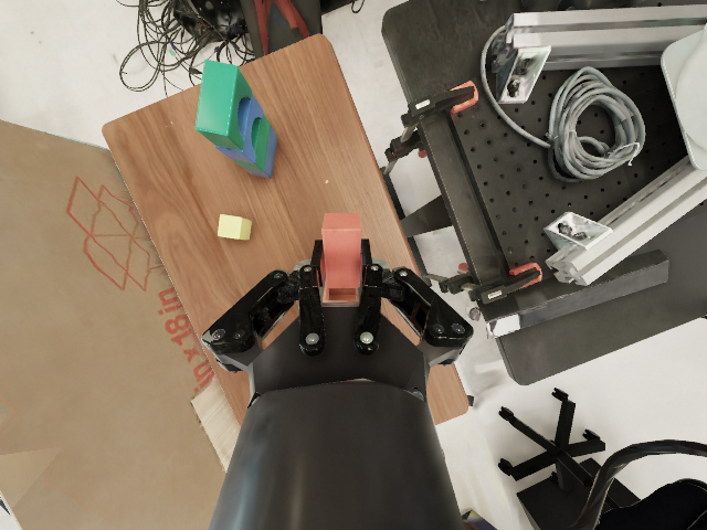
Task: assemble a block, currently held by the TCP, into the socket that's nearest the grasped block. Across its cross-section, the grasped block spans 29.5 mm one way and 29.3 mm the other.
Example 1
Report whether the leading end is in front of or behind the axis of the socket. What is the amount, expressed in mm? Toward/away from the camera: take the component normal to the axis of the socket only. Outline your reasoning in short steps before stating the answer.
Leading end at x=343, y=278, socket at x=341, y=289
Gap along the axis ≈ 25.4 mm
Pushed straight in, it lands at x=344, y=296
Its miss has a component of 7.4 px toward the viewer
Scale that way ≈ 0.69 px/mm
Offset = 7.4 / 0.69 = 10.7 mm
Answer: in front, 10.7 mm
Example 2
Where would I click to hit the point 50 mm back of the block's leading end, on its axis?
x=342, y=231
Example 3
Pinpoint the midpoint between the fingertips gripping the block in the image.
x=342, y=247
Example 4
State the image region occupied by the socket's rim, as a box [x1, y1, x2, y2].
[324, 279, 356, 300]
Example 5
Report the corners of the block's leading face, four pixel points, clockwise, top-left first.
x=328, y=268, x=358, y=268, x=359, y=288, x=326, y=289
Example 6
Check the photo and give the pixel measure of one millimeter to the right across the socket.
0.9
